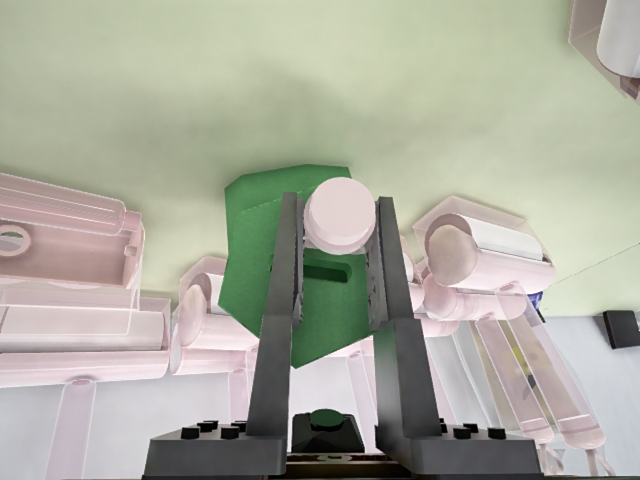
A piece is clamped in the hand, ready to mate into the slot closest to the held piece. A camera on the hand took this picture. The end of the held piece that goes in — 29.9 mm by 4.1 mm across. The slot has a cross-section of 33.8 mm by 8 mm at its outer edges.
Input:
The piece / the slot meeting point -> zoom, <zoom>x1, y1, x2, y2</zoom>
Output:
<zoom>230, 140, 450, 360</zoom>
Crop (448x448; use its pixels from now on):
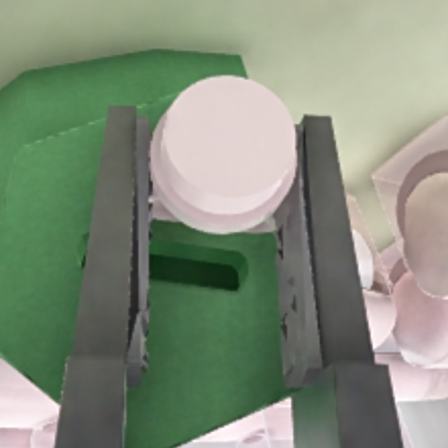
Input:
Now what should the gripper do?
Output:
Shift the piece 7.5 mm left and 7.8 mm toward the bottom of the picture. Then push it straight in.
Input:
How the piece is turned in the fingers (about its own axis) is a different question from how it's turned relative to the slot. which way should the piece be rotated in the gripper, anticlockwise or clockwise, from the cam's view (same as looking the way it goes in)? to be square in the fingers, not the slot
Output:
anticlockwise
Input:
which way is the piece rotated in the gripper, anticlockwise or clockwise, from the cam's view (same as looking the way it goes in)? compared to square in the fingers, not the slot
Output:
clockwise
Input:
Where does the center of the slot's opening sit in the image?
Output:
(162, 260)
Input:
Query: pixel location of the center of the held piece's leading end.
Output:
(202, 219)
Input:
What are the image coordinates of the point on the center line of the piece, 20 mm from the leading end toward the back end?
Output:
(214, 183)
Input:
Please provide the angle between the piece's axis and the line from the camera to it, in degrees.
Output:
18
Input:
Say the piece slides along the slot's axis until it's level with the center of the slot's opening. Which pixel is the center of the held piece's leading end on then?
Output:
(200, 223)
